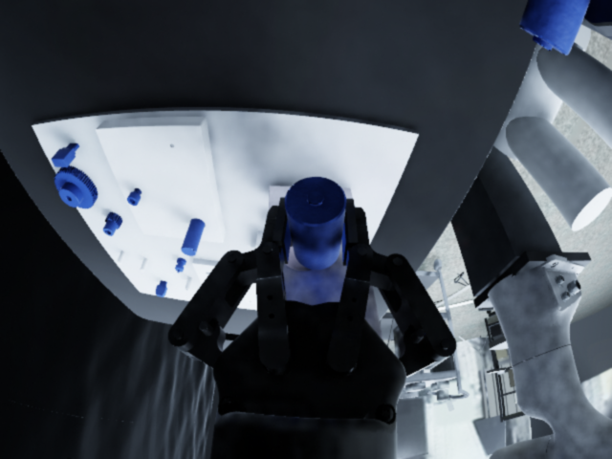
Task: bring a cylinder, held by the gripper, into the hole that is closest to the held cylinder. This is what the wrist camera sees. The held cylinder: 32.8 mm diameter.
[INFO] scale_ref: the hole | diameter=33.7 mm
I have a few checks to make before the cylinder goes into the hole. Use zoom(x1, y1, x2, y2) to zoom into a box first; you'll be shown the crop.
zoom(250, 140, 390, 280)
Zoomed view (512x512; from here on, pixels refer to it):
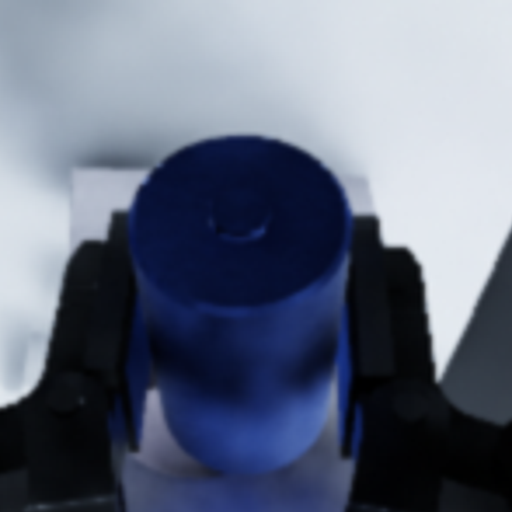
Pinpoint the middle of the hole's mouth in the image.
(191, 405)
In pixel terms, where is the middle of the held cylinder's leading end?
(245, 398)
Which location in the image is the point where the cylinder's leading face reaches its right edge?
(328, 409)
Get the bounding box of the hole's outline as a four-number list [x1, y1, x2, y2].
[107, 339, 275, 478]
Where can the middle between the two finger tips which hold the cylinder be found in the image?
(245, 273)
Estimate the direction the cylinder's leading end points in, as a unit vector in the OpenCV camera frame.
[0.05, 0.50, 0.87]
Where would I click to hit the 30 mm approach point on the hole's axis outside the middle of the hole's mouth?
(206, 310)
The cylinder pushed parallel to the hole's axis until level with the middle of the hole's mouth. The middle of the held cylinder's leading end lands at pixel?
(242, 413)
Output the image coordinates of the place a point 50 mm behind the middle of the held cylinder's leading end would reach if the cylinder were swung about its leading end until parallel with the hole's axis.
(285, 219)
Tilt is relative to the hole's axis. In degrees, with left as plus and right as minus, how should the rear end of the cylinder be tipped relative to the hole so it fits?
-7°
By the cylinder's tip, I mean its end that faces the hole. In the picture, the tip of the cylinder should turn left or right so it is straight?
left
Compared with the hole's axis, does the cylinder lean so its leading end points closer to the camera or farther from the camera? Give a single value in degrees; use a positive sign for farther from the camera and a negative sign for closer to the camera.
+10
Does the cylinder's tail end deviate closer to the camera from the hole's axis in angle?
Yes
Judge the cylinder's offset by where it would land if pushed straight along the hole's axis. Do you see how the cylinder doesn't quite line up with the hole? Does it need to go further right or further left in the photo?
It needs to go further left.
